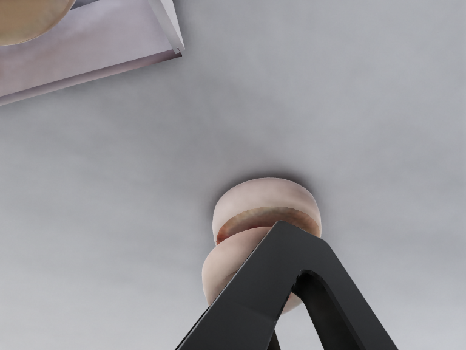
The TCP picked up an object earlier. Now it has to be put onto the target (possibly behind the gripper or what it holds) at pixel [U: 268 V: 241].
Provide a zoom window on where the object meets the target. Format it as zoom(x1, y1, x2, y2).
zoom(140, 80, 410, 350)
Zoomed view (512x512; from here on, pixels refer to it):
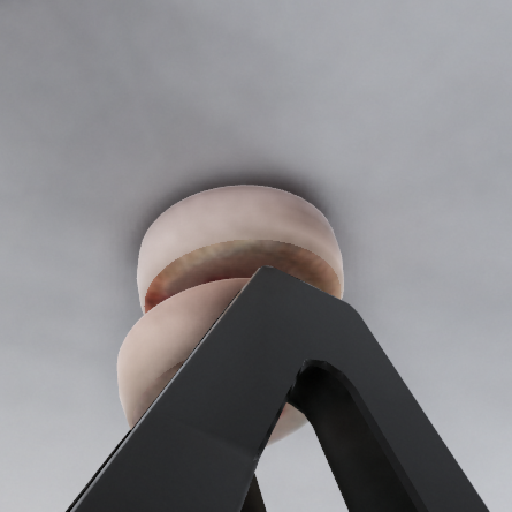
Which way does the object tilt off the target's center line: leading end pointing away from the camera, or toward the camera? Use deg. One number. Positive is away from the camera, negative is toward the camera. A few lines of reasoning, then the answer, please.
Leading end at (216, 339)
10 mm back along its center line: (237, 407)
If it were straight, that would be at (222, 410)
The difference has a component of 0.8 px toward the camera
At about 4.28 px/mm, that's 0.8 / 4.28 = 0.2 mm
Its back end leans asin(0.2 / 10) = 1° that way, so its leading end points away from the camera
Answer: +1
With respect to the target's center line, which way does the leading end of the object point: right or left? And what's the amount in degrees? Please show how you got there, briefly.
Leading end at (216, 339)
10 mm back along its center line: (237, 407)
If it were straight, that would be at (222, 410)
The difference has a component of 14.4 px right
At about 8.4 px/mm, that's 14.4 / 8.4 = 1.7 mm
Its back end leans asin(1.7 / 10) = 10° that way, so its leading end points left
Answer: left, 10°
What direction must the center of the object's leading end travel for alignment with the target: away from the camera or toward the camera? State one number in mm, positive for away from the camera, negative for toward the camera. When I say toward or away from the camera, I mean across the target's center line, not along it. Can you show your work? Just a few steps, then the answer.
Leading end at (216, 339), target at (242, 307)
Gap along the axis ≈ 3.0 mm
Pushed straight on, it lands at (215, 320)
Its miss has a component of 10.8 px away from the camera
Scale that way ≈ 4.57 px/mm
Offset = 10.8 / 4.57 = 2.4 mm
Answer: -2.4
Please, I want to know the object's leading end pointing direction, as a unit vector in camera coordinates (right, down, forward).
[-0.21, -0.68, 0.70]
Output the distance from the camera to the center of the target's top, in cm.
11.7 cm
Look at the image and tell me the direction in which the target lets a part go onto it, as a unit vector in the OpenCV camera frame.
[-0.04, -0.72, 0.69]
